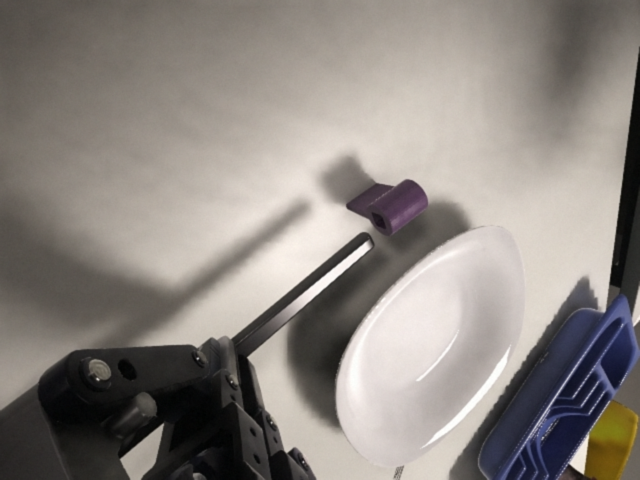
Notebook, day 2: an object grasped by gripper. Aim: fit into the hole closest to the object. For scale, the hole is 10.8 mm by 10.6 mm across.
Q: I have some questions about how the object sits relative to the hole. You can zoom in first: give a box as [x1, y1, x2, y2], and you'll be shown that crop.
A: [320, 190, 420, 290]
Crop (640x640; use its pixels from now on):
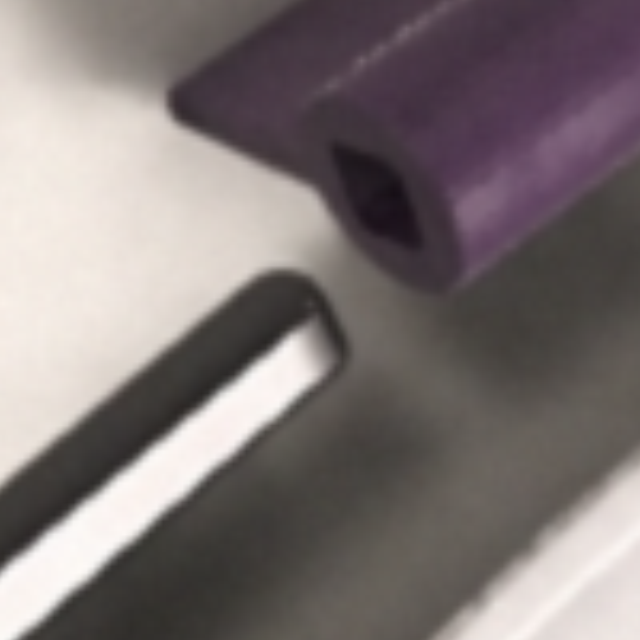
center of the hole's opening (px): (377, 197)
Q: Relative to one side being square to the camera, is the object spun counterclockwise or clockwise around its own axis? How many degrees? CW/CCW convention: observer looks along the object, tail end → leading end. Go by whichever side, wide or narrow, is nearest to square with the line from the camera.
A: Hard to tell from this view: probably between 41° clockwise and 12° clockwise. A closer look or another angle would help.
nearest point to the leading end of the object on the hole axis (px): (285, 264)
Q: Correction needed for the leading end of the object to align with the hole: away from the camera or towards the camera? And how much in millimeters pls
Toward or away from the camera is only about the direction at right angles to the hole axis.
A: away, 1 mm
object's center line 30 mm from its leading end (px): (70, 511)
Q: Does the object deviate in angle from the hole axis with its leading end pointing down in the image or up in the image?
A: up
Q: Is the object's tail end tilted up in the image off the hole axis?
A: no
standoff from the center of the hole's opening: 11 mm
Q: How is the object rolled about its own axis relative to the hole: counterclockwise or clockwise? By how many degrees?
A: Hard to tell from this view: somewhere between 14° clockwise and 15° counterclockwise. I'd look again from closer, or from another side.
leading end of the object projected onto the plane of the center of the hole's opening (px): (413, 234)
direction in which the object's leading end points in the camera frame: [0.76, -0.61, 0.21]
